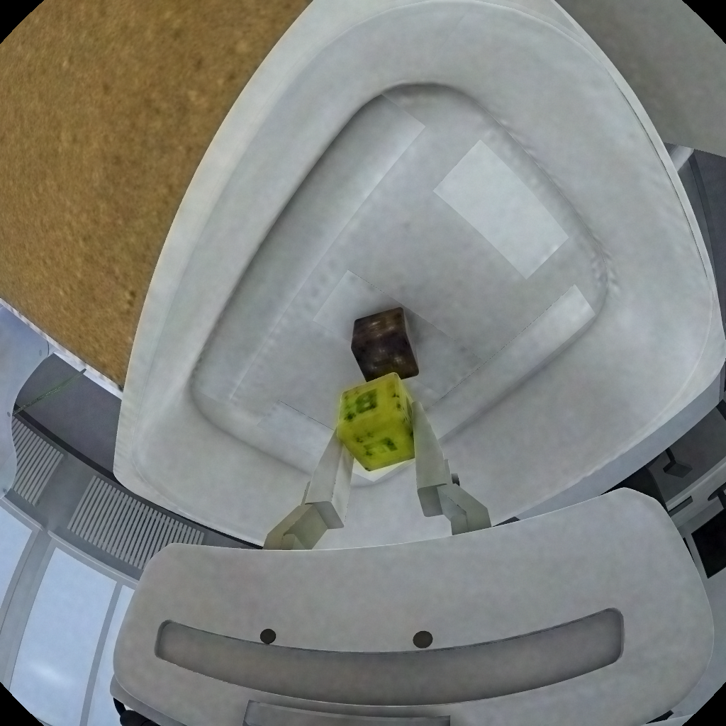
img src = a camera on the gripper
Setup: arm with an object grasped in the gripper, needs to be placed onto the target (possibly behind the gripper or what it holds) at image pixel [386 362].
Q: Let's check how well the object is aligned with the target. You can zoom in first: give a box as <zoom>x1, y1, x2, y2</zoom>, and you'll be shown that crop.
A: <zoom>290, 320, 480, 510</zoom>
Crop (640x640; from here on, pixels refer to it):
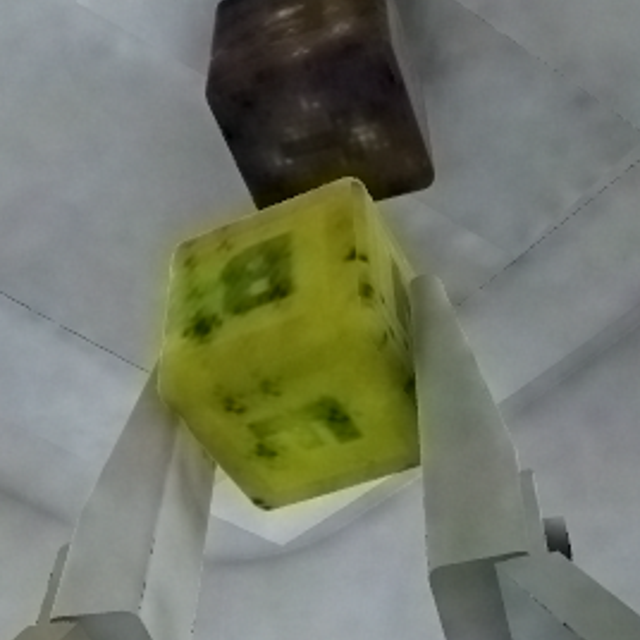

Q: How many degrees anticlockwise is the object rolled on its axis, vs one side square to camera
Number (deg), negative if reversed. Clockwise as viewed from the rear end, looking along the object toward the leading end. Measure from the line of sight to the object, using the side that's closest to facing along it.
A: 25.0

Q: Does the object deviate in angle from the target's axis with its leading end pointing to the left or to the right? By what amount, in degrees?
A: left, 1.0 deg

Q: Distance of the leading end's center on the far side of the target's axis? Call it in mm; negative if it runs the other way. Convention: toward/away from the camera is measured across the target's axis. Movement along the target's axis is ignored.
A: 10.4

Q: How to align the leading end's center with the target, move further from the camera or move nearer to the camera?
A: nearer

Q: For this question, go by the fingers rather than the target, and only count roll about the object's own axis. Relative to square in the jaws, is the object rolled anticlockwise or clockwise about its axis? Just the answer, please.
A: anticlockwise

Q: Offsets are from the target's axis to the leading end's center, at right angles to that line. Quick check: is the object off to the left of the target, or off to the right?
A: It's off to the left.

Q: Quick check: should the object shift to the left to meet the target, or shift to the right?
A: It should shift to the right.

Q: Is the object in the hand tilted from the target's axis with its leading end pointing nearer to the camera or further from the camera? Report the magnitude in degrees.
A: further, 1.2 deg

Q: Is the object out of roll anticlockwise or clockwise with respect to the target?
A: anticlockwise

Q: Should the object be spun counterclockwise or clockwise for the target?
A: Clockwise

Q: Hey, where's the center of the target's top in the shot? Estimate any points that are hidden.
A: [323, 145]

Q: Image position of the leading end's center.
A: [306, 273]

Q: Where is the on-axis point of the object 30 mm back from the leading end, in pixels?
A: [309, 400]

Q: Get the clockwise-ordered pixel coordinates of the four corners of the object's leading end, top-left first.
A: [170, 240], [356, 167], [435, 304], [263, 364]

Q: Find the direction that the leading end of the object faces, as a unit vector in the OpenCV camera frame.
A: [0.03, -0.59, 0.81]

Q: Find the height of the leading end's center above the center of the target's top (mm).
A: 24.3 mm

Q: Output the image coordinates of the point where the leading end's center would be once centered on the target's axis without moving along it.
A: [325, 230]

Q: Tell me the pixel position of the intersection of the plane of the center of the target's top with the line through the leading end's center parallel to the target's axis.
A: [306, 187]

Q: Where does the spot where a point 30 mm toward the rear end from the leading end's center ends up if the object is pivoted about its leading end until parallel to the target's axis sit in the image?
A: [305, 403]
